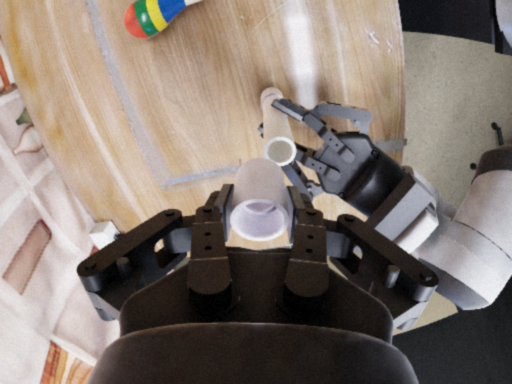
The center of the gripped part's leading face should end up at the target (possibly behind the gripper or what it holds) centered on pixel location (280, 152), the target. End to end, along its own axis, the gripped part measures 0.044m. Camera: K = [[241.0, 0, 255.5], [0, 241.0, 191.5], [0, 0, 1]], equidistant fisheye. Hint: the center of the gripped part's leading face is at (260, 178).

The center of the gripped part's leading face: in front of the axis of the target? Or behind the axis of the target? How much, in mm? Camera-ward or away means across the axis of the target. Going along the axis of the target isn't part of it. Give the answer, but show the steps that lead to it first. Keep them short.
Leading end at (260, 178), target at (280, 152)
Gap along the axis ≈ 33.3 mm
Pushed straight on, it lands at (260, 156)
Its miss has a component of 3.8 px away from the viewer
Scale that way ≈ 1.08 px/mm
Offset = 3.8 / 1.08 = 3.5 mm
So: 3.5 mm behind
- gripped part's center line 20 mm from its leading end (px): (259, 196)
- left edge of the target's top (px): (263, 152)
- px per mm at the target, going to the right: 1.2
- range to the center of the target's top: 19.8 cm
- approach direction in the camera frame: [0.03, -0.59, 0.81]
